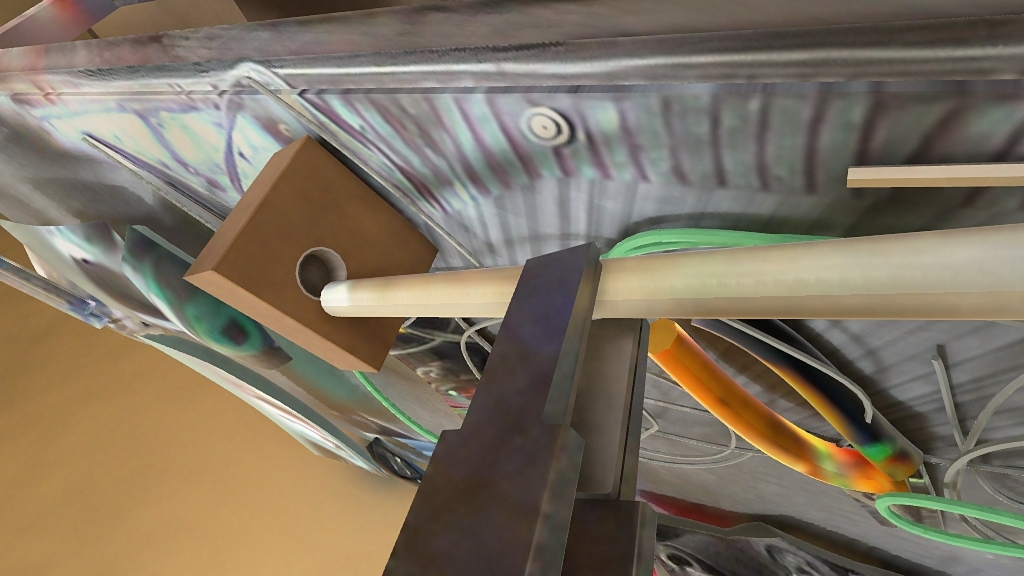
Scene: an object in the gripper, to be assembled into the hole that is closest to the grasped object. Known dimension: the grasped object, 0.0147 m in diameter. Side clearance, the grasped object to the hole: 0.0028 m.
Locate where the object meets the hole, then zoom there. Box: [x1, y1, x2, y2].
[260, 200, 450, 390]
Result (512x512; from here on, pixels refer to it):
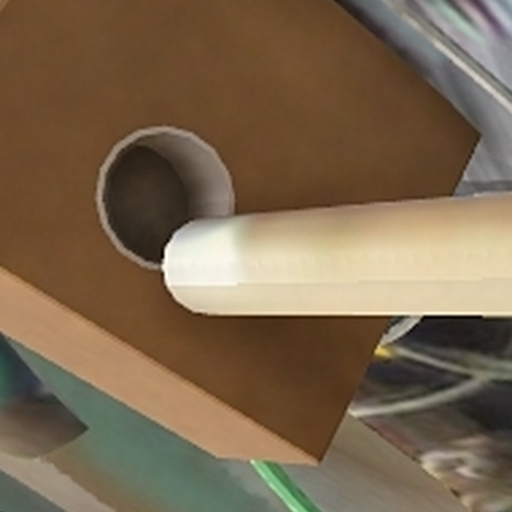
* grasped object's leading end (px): [205, 265]
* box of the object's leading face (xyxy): [160, 217, 249, 314]
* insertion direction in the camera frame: [-0.73, 0.07, 0.68]
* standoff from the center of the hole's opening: 2.2 mm
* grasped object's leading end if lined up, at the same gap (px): [174, 197]
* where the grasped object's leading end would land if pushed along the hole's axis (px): [198, 266]
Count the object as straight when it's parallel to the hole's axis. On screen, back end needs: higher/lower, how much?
Higher, 2°
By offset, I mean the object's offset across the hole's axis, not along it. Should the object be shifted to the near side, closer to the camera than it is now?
Yes
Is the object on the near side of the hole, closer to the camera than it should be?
No
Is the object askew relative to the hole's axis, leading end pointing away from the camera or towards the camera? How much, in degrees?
towards, 1°
